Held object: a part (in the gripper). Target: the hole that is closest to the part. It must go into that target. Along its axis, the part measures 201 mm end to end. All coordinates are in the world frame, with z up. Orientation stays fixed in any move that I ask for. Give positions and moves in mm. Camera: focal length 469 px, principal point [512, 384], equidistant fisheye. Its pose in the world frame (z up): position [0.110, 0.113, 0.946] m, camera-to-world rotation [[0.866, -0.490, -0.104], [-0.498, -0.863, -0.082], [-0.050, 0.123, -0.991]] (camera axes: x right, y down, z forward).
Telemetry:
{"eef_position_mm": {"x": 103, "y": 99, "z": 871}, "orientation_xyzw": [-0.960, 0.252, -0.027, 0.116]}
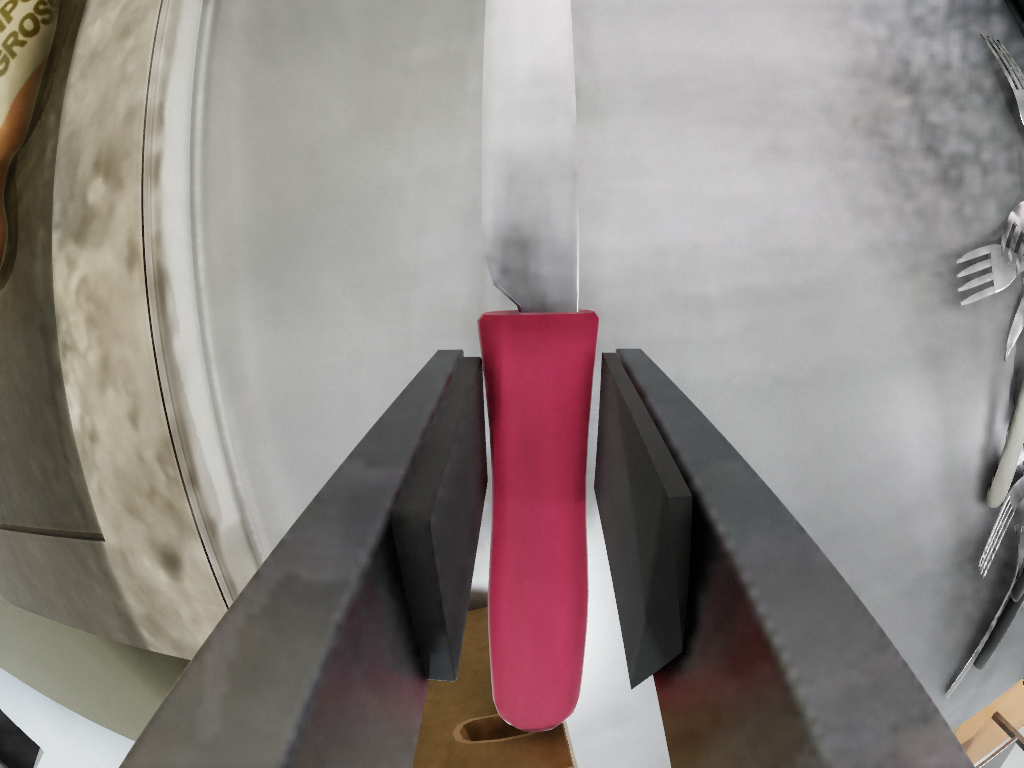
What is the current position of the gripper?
{"x": 103, "y": 99, "z": 871}
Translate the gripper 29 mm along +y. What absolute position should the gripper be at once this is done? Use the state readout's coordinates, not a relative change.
{"x": 103, "y": 128, "z": 871}
